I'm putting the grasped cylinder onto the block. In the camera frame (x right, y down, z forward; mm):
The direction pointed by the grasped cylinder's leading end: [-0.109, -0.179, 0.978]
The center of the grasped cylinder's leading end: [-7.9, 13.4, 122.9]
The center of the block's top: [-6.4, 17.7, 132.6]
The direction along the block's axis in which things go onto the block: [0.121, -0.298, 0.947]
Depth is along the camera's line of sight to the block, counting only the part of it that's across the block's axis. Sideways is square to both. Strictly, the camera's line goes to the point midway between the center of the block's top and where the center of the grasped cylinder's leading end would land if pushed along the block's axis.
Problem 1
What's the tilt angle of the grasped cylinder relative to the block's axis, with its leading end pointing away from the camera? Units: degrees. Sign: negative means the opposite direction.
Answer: 12
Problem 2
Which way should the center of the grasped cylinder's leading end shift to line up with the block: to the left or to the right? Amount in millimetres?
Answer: 3.1 mm right
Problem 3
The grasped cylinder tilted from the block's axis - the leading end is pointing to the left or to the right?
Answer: Left
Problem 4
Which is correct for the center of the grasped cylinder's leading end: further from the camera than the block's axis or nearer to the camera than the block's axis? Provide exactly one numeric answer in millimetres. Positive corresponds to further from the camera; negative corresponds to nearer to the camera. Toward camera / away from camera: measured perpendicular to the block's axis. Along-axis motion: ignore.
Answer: -6.3
